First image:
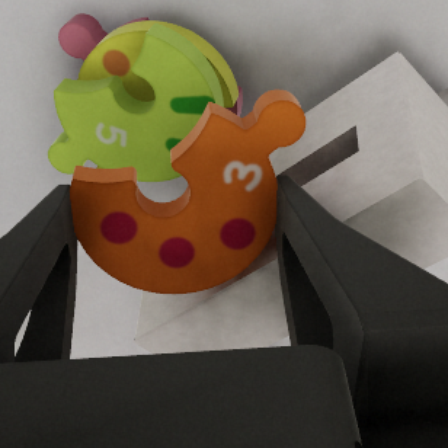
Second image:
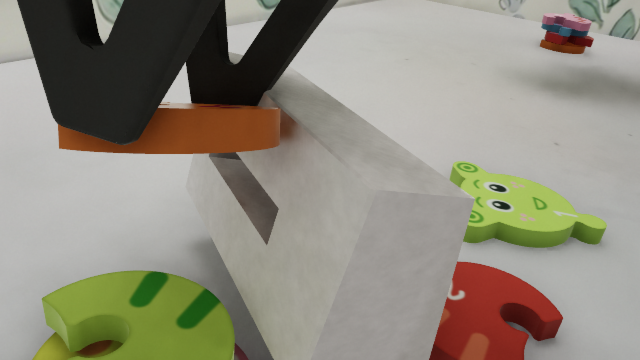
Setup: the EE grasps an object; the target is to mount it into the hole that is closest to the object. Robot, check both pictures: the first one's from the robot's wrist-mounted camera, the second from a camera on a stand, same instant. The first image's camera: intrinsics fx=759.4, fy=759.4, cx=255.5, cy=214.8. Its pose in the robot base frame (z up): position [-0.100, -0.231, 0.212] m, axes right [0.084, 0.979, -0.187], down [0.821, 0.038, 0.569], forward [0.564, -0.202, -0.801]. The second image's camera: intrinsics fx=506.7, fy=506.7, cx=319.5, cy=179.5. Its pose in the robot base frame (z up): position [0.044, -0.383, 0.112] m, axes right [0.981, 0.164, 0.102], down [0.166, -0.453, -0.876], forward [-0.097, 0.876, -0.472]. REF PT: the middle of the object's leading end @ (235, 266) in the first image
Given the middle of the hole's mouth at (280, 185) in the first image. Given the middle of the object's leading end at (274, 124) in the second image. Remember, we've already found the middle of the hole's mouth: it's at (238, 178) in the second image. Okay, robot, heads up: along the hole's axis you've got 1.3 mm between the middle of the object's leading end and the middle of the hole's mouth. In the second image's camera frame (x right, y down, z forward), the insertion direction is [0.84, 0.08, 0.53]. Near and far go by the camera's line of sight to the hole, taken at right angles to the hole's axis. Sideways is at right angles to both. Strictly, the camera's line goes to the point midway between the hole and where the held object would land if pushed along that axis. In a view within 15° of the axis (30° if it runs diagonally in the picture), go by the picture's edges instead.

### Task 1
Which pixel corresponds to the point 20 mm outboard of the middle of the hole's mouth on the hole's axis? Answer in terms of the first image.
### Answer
(229, 141)
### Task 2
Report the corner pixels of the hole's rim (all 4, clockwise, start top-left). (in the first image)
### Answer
(213, 215), (356, 125), (359, 151), (211, 241)
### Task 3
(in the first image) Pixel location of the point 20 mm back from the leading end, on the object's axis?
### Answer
(187, 212)
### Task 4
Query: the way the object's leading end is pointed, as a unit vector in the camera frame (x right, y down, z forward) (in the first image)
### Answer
[0.58, 0.69, 0.43]
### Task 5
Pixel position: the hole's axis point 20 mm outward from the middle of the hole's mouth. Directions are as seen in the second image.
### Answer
(164, 172)
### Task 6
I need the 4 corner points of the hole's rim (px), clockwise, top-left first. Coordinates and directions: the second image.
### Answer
(216, 126), (278, 208), (267, 245), (208, 156)
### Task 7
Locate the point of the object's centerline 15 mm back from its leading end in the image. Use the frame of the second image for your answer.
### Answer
(210, 123)
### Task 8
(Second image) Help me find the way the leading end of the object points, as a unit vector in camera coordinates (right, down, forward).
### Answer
[0.92, -0.03, 0.39]
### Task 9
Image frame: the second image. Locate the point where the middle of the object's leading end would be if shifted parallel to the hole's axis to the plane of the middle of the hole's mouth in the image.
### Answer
(279, 125)
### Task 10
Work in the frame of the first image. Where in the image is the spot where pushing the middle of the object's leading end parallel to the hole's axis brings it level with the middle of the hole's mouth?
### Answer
(239, 269)
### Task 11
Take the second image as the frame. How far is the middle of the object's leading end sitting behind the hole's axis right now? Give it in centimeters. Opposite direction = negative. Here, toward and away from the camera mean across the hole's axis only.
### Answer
-2.1
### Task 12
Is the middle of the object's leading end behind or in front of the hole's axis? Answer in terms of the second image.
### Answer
In front
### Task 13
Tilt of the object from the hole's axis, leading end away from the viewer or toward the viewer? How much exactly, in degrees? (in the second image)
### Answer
9° toward
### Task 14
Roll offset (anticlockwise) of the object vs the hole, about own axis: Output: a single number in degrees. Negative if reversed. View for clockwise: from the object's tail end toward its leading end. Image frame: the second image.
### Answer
18
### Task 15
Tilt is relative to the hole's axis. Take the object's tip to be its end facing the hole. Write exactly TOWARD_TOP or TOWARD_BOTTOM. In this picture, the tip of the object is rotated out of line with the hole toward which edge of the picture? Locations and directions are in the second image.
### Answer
TOWARD_TOP
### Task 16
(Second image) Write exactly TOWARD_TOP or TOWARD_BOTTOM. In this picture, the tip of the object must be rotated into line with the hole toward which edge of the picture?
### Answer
TOWARD_BOTTOM
